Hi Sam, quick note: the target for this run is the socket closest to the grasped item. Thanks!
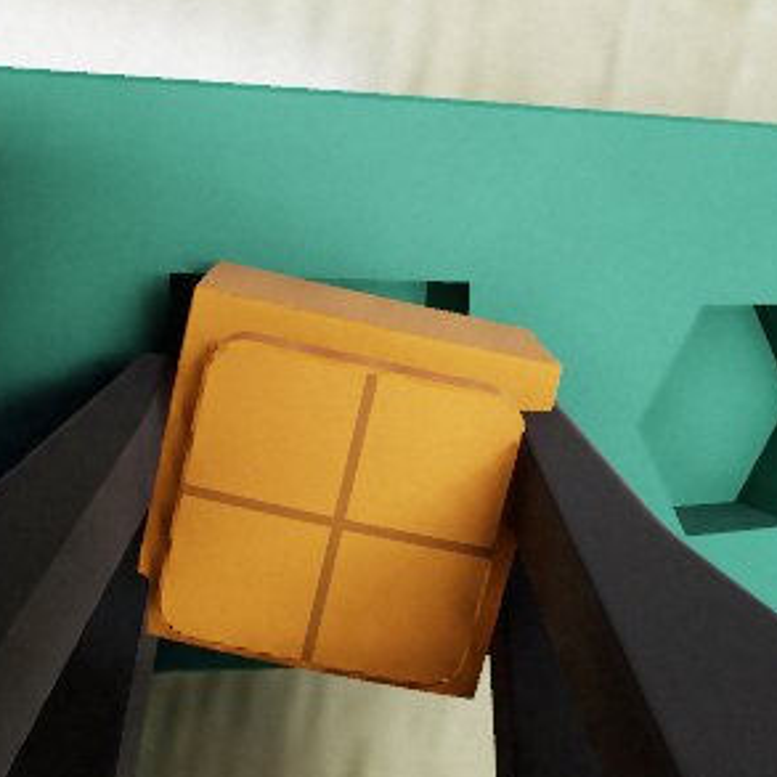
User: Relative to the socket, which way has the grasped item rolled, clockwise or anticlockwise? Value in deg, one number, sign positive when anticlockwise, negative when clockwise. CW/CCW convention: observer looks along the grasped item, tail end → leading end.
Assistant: -10
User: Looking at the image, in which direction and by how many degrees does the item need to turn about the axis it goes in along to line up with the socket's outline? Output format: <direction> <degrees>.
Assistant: counterclockwise 10
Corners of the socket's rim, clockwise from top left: (169, 272), (470, 282), (454, 573), (160, 583)
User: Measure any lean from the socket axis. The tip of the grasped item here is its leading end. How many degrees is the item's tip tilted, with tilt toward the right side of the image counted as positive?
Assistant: 16°
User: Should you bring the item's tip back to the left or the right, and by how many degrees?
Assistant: The left, 16°
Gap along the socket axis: 8 mm
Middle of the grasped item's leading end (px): (339, 448)
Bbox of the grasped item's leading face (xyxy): [155, 259, 530, 621]
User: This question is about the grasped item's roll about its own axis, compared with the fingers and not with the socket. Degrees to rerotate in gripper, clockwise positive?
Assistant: -10°
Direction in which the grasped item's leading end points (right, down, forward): [-0.03, 0.00, 1.00]
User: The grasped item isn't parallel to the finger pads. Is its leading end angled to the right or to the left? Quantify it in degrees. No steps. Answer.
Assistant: 1° left
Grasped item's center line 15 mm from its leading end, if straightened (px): (384, 482)
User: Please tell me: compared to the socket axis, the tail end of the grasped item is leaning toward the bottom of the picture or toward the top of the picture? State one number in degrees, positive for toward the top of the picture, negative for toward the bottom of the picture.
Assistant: -3
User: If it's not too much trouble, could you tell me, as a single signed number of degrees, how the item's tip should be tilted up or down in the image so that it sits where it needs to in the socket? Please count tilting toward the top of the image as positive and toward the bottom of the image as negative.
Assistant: -3°
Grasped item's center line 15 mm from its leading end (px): (339, 491)
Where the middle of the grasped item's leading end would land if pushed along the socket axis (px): (321, 434)
